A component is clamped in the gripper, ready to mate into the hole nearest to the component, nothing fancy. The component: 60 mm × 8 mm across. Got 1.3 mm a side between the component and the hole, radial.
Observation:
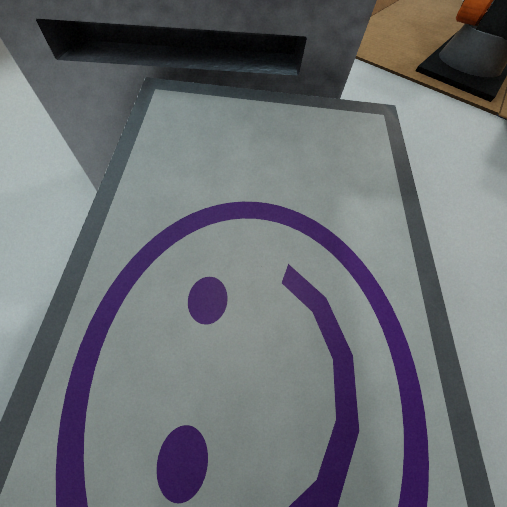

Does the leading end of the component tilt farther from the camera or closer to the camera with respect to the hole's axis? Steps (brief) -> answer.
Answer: If it were straight, the component would be seen about 38° from end-on
It's seen about 53° from end-on
Its rear end leans 53 - 38 = 15° farther from the camera, so its leading end points closer to the camera
Final answer: Closer
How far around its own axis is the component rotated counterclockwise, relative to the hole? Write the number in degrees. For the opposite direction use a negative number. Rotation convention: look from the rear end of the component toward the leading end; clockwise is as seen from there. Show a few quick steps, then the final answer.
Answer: Across its leading end, its midline runs from x=149, y=87 to x=387, y=113
Matched to the hole, that would run from x=150, y=88 to x=388, y=113
So it's rolled about 1° clockwise
Final answer: -1
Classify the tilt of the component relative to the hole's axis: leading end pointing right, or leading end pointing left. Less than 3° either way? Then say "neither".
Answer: neither
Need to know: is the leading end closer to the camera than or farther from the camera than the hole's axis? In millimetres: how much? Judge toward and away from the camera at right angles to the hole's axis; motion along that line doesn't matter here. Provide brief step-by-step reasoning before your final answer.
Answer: Leading end at x=268, y=100, hole at x=175, y=48
Gap along the axis ≈ 6.6 mm
Pushed straight in, it lands at x=267, y=85
Its miss has a component of 15.8 px farther from the camera
Scale that way ≈ 3.37 px/mm
Offset = 15.8 / 3.37 = 4.7 mm
Final answer: Farther, 4.7 mm
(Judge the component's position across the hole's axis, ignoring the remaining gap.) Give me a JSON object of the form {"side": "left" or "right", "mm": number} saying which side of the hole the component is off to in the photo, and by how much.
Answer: {"side": "right", "mm": 24.7}
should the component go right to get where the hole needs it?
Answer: no
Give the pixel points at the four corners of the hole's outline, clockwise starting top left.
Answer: x=35, y=18, x=307, y=36, x=298, y=75, x=56, y=59
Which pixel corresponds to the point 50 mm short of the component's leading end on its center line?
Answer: x=246, y=369
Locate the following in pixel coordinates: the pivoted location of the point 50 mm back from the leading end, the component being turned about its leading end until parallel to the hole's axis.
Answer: x=279, y=383
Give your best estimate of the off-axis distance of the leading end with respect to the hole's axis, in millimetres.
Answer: 25.1 mm
